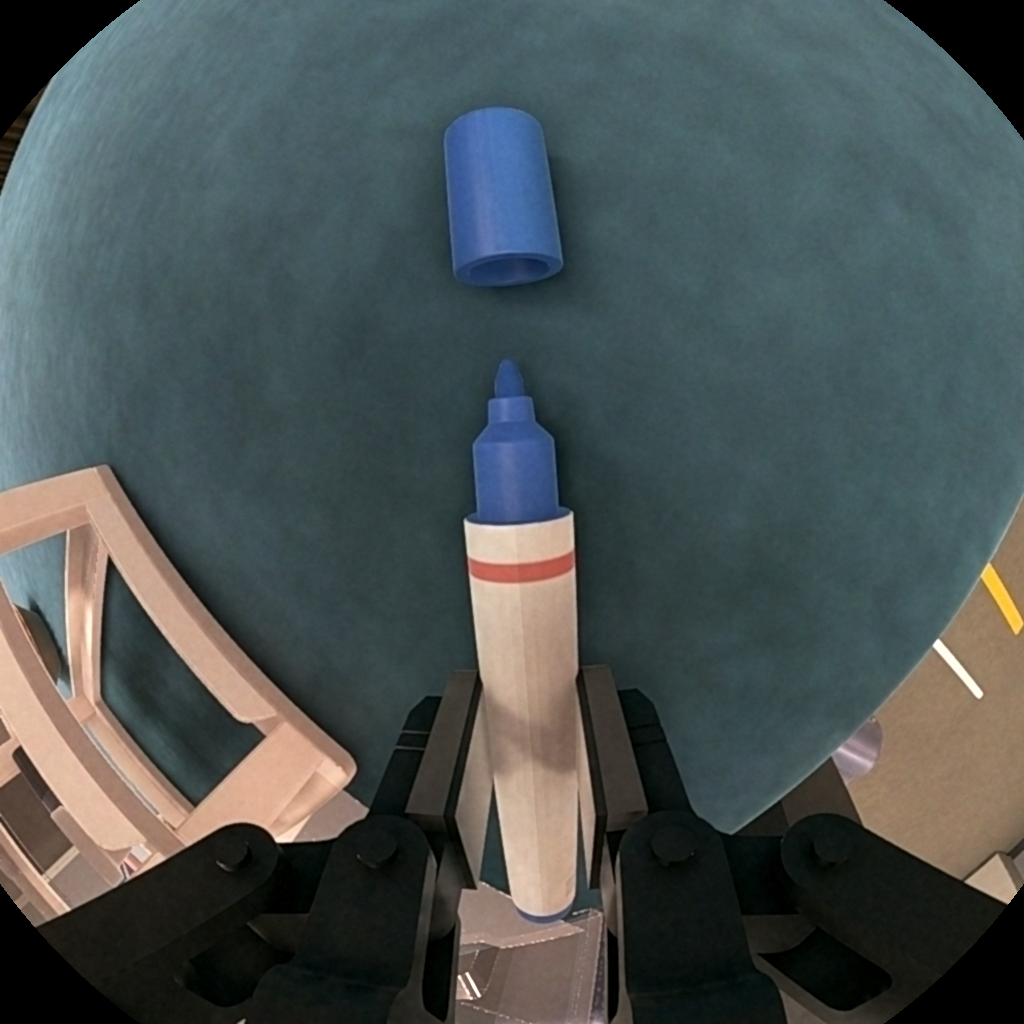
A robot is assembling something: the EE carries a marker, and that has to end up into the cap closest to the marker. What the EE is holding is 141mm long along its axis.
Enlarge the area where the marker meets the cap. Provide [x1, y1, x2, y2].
[260, 220, 630, 590]
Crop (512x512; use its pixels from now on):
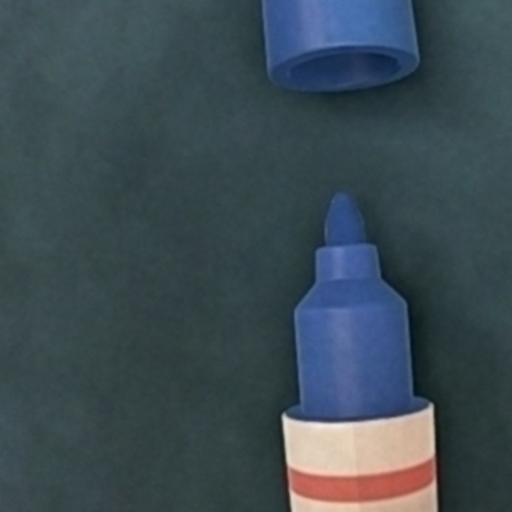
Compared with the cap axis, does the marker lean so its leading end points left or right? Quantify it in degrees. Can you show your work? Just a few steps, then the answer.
Leading end at (342, 193)
30 mm back along its center line: (359, 443)
If it were straight, that would be at (365, 437)
The difference has a component of 6.2 px left
At about 8.13 px/mm, that's 6.2 / 8.13 = 0.8 mm
Its tail end leans asin(0.8 / 30) = 2° that way, so its leading end points right
=> right, 2°
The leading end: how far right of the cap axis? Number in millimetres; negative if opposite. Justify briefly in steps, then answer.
Leading end at (342, 193), cap at (344, 71)
Gap along the axis ≈ 16.4 mm
Pushed straight in, it lands at (328, 63)
Its miss has a component of 14.4 px left
Scale that way ≈ 8.17 px/mm
Offset = 14.4 / 8.17 = 1.8 mm
=> -1.8
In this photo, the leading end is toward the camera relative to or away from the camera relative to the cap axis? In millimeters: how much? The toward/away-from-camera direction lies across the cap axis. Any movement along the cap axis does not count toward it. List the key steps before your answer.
Leading end at (342, 193), cap at (344, 71)
Gap along the axis ≈ 16.4 mm
Pushed straight in, it lands at (328, 63)
Its miss has a component of 9.0 px toward the camera
Scale that way ≈ 2.42 px/mm
Offset = 9.0 / 2.42 = 3.7 mm
=> toward, 3.7 mm
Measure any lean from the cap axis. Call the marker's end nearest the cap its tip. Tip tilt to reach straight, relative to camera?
4° toward the camera.
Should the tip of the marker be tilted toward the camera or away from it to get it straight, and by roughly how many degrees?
Toward the camera, 4°
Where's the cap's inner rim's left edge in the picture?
(288, 77)
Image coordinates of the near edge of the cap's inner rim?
(342, 53)
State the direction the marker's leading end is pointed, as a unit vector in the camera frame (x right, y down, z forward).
[-0.07, -0.98, -0.16]
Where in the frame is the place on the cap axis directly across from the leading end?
(356, 195)
